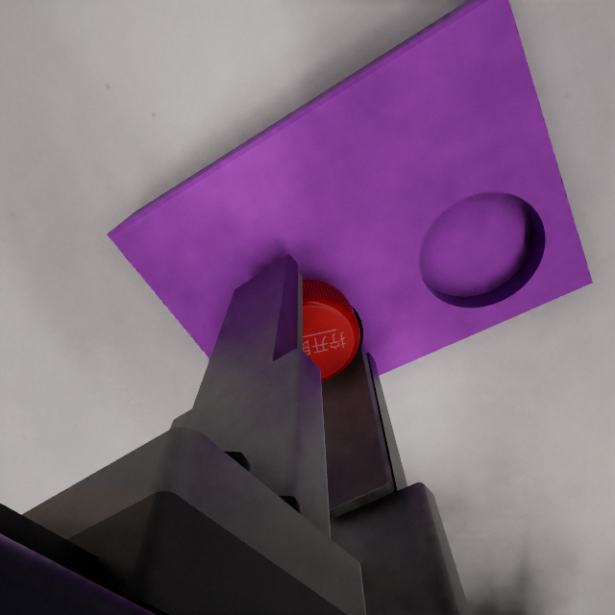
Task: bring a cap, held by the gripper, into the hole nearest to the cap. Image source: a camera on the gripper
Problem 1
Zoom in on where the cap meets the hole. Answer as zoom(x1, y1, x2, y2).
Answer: zoom(200, 170, 470, 440)
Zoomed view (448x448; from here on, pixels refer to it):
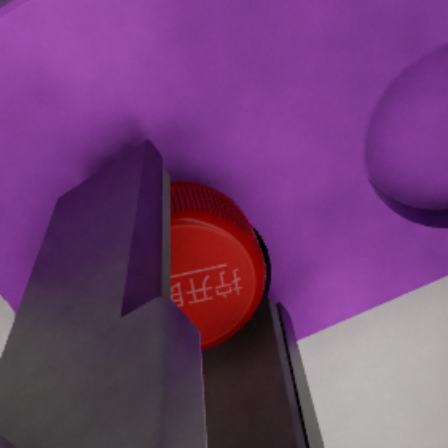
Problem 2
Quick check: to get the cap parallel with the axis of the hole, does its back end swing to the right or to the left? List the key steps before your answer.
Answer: Leading end at (175, 253)
10 mm back along its center line: (181, 281)
If it were straight, that would be at (174, 282)
The difference has a component of 7.6 px to the right
At about 5.77 px/mm, that's 7.6 / 5.77 = 1.3 mm
Its back end leans asin(1.3 / 10) = 7° that way, so its leading end points to the left
So: Left
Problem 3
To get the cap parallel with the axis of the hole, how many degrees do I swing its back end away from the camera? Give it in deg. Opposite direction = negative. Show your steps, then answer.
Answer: If it were straight, the cap would be seen about 31° from end-on
It's seen about 30° from end-on
Its back end leans 31 - 30 = 1° nearer to the camera, so its leading end points further from the camera
So: +1
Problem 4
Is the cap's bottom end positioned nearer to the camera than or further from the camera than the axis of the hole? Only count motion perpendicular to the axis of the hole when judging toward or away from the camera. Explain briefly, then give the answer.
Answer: Leading end at (175, 253), hole at (178, 276)
Gap along the axis ≈ 2.1 mm
Pushed straight in, it lands at (175, 247)
Its miss has a component of 28.9 px nearer to the camera
Scale that way ≈ 4.5 px/mm
Offset = 28.9 / 4.5 = 6.4 mm
So: Nearer
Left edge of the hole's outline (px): (86, 274)
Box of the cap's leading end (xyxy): [94, 180, 253, 320]
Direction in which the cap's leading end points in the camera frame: [-0.12, -0.46, 0.88]
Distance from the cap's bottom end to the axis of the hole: 6.5 mm
